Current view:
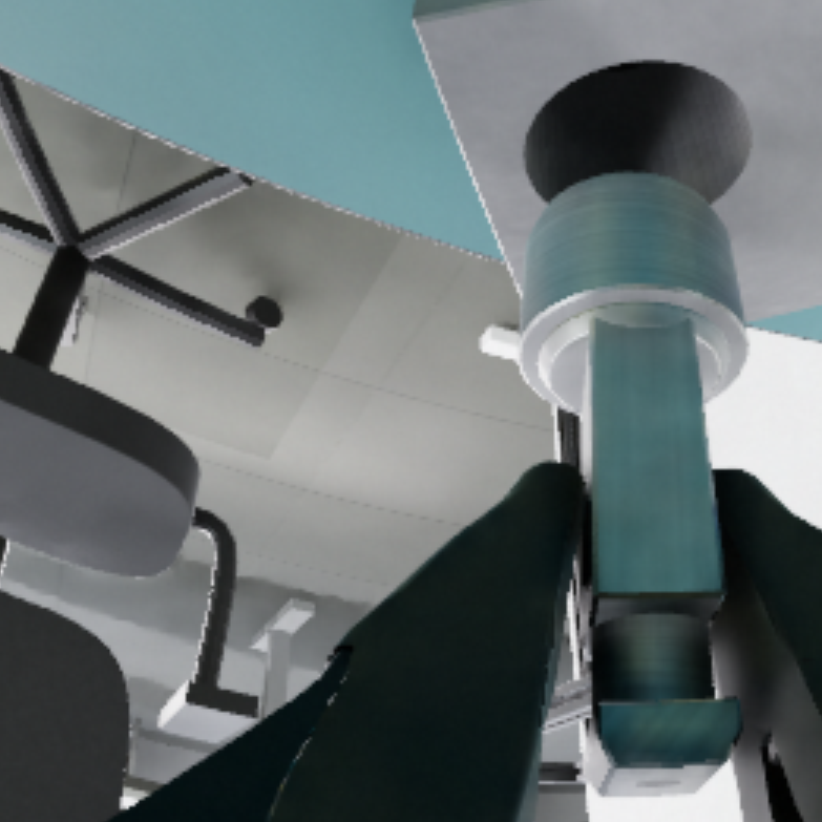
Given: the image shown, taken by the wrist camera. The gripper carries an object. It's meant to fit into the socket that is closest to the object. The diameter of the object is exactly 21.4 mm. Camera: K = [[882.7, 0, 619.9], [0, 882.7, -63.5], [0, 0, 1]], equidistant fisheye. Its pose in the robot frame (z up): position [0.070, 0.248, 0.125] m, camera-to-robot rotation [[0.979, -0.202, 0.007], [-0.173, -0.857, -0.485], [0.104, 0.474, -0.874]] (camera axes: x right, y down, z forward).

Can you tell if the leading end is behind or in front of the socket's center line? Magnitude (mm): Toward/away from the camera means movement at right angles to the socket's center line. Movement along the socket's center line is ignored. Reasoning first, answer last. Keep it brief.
Leading end at (627, 239), socket at (639, 152)
Gap along the axis ≈ 13.0 mm
Pushed straight in, it lands at (615, 158)
Its miss has a component of 1.5 px away from the viewer
Scale that way ≈ 6.19 px/mm
Offset = 1.5 / 6.19 = 0.2 mm
=> behind, 0.2 mm
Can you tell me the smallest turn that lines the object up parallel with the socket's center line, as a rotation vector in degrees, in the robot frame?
[4, 3, 0]
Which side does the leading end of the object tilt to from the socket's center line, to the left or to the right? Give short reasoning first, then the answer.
Leading end at (627, 239)
50 mm back along its center line: (653, 708)
If it were straight, that would be at (702, 712)
The difference has a component of 45.5 px to the left
At about 14.2 px/mm, that's 45.5 / 14.2 = 3.2 mm
Its tail end leans asin(3.2 / 50) = 4° that way, so its leading end points to the right
=> right
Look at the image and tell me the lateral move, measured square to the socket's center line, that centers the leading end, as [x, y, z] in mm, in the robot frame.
[2.9, 0.1, 0.0]
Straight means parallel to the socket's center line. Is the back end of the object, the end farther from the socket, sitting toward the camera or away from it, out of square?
Toward the camera
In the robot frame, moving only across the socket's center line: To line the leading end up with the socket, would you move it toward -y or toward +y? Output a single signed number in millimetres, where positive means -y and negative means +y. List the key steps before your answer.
Move to the right ≈ 2.9 mm, along [1.00, -0.05, 0.00]
Move away from the viewer ≈ -0.2 mm, along [-0.05, -1.00, 0.00]
y: 2.9 × -0.05 + -0.2 × -1.0 = 0.1 mm
=> -0.1
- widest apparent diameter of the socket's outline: 230 px
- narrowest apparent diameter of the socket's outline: 167 px
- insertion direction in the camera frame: [-0.10, -0.47, 0.87]
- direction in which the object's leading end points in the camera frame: [-0.03, -0.42, 0.91]
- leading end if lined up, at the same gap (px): (654, 233)
